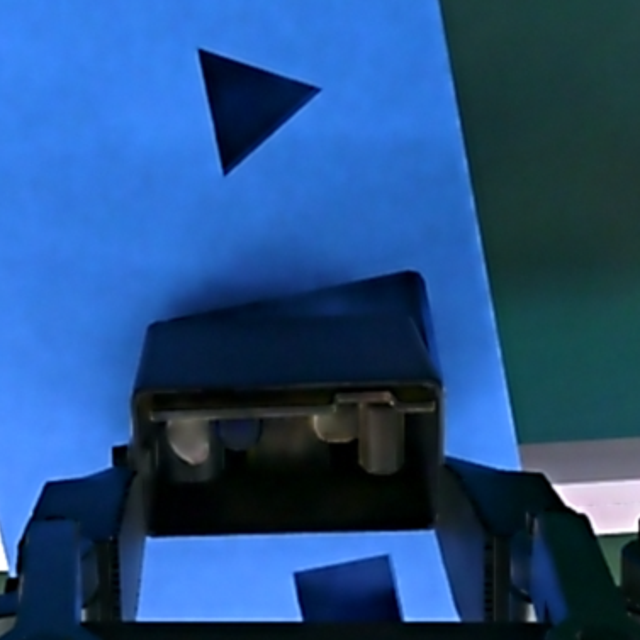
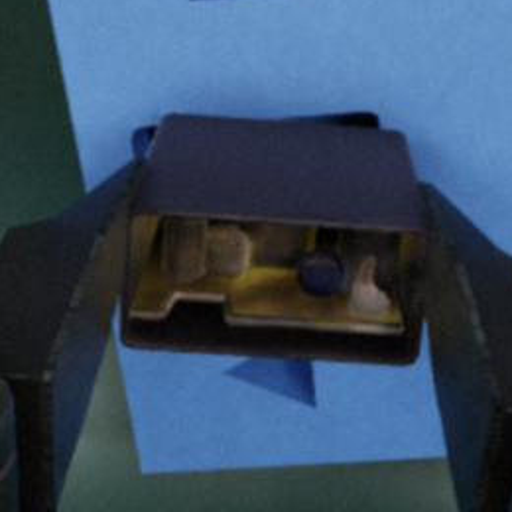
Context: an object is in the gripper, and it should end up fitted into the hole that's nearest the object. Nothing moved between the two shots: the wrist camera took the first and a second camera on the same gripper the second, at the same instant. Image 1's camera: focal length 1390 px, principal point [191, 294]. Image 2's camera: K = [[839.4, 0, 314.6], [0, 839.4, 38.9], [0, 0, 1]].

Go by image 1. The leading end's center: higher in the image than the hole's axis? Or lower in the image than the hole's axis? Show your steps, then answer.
Leading end at [280, 382], hole at [301, 366]
Gap along the axis ≈ 2.7 mm
Pushed straight in, it lands at [280, 378]
Its miss has a component of 12.8 px toward the bottom of the picture
Scale that way ≈ 5.16 px/mm
Offset = 12.8 / 5.16 = 2.5 mm
Answer: lower

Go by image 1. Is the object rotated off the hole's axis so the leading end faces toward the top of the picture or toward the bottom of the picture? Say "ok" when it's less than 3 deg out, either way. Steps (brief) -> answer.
Leading end at [280, 382]
30 mm back along its center line: [286, 438]
If it were straight, that would be at [289, 427]
The difference has a component of 11.1 px toward the bottom of the picture
At about 5.82 px/mm, that's 11.1 / 5.82 = 1.9 mm
Its tail end leans asin(1.9 / 30) = 4° that way, so its leading end points toward the top of the picture
Answer: up

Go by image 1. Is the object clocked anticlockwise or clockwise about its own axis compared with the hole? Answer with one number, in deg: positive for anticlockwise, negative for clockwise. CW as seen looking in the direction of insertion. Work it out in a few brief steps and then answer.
Across its leading end, its midline runs from [148, 386] to [414, 378]
Matched to the hole, that would run from [151, 407] to [412, 356]
So it's rolled about 10° clockwise
Answer: -10

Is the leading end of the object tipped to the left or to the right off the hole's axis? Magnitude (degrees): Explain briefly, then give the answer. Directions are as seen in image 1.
Leading end at [280, 382]
30 mm back along its center line: [286, 438]
If it were straight, that would be at [289, 427]
The difference has a component of 2.9 px to the left
At about 6.06 px/mm, that's 2.9 / 6.06 = 0.5 mm
Its tail end leans asin(0.5 / 30) = 1° that way, so its leading end points to the right
Answer: right, 1 deg

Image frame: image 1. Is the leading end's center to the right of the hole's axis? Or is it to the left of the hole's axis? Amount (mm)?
left, 3.9 mm

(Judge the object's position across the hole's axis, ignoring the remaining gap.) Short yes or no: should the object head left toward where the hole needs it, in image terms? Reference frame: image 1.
No

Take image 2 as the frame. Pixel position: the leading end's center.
[280, 177]

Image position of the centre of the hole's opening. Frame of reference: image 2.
[260, 179]

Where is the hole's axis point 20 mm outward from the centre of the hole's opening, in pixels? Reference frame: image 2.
[253, 233]

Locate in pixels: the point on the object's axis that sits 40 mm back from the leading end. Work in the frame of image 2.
[275, 291]

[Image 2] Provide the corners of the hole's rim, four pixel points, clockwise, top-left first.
[128, 127], [380, 110], [386, 228], [148, 243]

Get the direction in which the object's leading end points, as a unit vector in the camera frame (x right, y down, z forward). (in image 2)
[-0.02, -0.29, 0.96]

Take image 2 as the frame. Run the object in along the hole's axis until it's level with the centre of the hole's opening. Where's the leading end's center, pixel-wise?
[280, 171]
